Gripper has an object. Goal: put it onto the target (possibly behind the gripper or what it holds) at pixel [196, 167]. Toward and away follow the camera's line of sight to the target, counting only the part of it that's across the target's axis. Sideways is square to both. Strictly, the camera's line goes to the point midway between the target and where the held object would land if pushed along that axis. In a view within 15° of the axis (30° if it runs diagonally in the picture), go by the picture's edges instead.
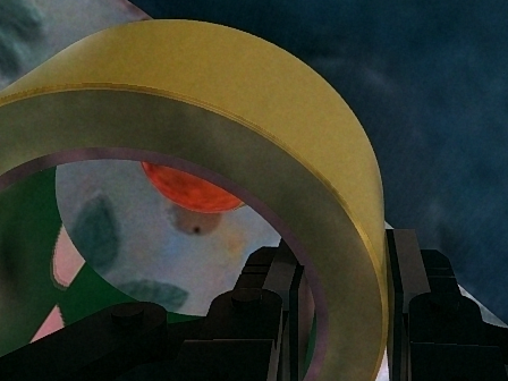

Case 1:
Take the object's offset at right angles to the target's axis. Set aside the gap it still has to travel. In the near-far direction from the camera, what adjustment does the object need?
Move it nearer the camera.

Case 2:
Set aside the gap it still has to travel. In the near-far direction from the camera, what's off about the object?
It's too far from the camera.

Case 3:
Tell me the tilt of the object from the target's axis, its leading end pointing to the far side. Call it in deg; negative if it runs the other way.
-3

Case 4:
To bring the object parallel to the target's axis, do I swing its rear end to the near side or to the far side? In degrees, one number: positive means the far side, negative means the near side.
-3
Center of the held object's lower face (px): [193, 206]
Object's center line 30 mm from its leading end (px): [161, 271]
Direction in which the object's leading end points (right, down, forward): [0.01, -0.39, 0.92]
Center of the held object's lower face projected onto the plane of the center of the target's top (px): [207, 179]
